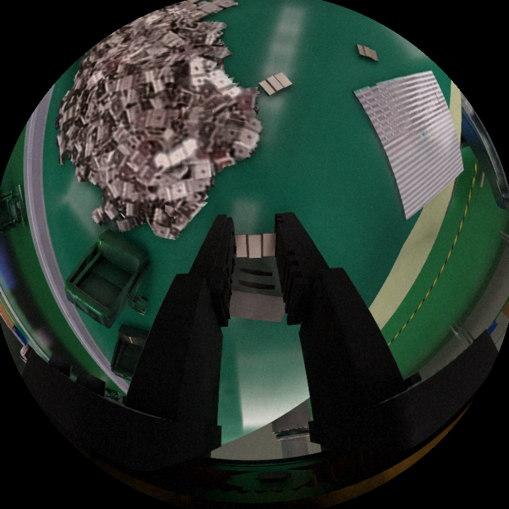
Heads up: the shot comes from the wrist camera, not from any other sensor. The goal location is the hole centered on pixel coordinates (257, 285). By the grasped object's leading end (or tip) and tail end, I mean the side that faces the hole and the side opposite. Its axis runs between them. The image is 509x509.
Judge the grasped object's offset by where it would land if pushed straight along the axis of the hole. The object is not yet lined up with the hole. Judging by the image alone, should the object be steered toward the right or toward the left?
Toward the right

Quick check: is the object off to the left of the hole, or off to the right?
It's off to the left.

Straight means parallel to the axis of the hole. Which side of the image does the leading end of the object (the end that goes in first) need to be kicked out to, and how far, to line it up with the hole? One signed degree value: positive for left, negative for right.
12°

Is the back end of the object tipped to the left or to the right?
left

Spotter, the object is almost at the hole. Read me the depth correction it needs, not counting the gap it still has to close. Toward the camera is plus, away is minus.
-6.9 mm

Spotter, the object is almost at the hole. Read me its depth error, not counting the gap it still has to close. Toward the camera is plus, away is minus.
+6.9 mm

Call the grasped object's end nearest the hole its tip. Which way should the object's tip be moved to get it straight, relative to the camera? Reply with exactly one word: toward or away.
toward
